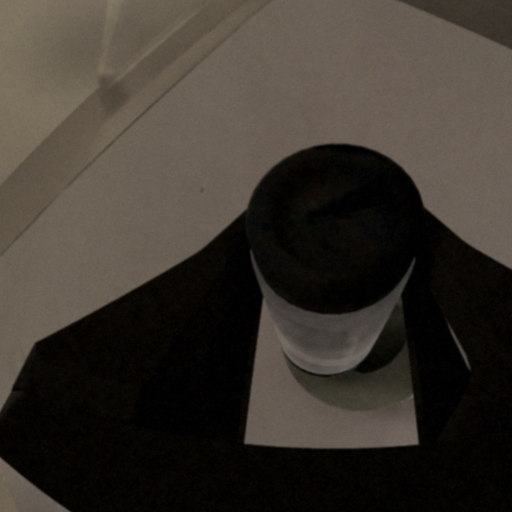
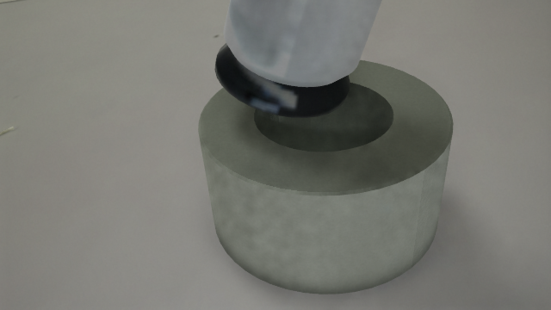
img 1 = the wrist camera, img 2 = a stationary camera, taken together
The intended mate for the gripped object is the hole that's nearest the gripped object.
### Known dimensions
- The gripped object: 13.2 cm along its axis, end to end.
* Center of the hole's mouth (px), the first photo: (360, 329)
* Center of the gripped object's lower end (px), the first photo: (326, 333)
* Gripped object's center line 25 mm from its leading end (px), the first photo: (325, 323)
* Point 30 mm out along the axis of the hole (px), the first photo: (344, 321)
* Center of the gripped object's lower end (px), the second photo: (282, 76)
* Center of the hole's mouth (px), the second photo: (322, 112)
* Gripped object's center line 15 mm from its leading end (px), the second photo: (292, 35)
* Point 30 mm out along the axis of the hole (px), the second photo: (322, 26)
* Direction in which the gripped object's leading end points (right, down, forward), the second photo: [-0.20, 0.74, 0.64]
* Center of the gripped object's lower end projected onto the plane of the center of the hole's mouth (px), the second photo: (283, 107)
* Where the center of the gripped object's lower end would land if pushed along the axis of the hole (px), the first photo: (333, 336)
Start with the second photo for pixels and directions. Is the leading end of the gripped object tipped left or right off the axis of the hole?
Left
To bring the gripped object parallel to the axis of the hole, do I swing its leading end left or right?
Right
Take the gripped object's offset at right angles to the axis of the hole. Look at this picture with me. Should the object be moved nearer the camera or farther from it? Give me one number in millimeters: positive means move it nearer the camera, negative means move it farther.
+4.2 mm
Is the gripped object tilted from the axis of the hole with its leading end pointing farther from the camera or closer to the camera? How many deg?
5° farther
